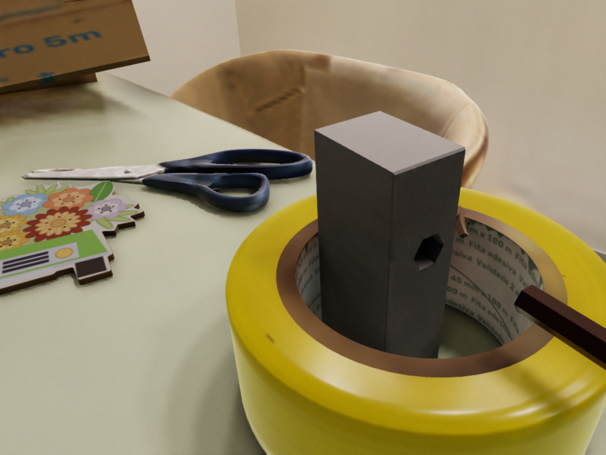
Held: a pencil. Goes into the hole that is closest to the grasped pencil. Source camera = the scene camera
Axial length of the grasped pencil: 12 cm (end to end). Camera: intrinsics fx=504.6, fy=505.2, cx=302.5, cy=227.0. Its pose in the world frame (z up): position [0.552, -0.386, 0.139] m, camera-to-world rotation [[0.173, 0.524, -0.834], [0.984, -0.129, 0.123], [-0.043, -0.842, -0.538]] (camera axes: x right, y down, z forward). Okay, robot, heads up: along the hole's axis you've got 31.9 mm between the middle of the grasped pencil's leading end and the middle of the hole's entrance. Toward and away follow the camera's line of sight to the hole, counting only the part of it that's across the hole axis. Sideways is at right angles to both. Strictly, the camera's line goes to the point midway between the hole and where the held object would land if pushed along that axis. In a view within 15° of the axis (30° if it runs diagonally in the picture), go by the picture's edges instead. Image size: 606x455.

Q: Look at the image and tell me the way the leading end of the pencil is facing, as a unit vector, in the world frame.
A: [-0.93, -0.36, -0.02]
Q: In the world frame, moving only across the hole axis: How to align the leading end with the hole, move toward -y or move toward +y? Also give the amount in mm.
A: +y, 0.1 mm
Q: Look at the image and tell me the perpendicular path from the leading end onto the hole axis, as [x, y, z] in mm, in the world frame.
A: [-0.1, 0.1, -5.0]
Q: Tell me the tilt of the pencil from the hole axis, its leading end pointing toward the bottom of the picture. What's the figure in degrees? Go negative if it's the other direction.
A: 0
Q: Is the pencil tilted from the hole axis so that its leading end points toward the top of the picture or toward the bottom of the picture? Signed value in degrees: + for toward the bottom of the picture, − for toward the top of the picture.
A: 0
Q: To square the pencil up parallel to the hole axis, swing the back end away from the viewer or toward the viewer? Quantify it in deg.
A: Away, 1°
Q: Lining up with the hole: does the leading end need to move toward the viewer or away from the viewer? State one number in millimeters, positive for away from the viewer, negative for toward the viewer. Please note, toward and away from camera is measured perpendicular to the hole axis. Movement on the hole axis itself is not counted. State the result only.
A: 3.5
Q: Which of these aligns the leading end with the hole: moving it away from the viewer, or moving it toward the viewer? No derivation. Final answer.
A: Away
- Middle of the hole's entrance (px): [428, 251]
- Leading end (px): [524, 297]
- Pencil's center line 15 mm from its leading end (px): [581, 334]
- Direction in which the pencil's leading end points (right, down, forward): [-0.52, -0.43, 0.74]
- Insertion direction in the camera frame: [-0.53, -0.44, 0.73]
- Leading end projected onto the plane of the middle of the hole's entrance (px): [430, 237]
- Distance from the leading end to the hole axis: 5.0 mm
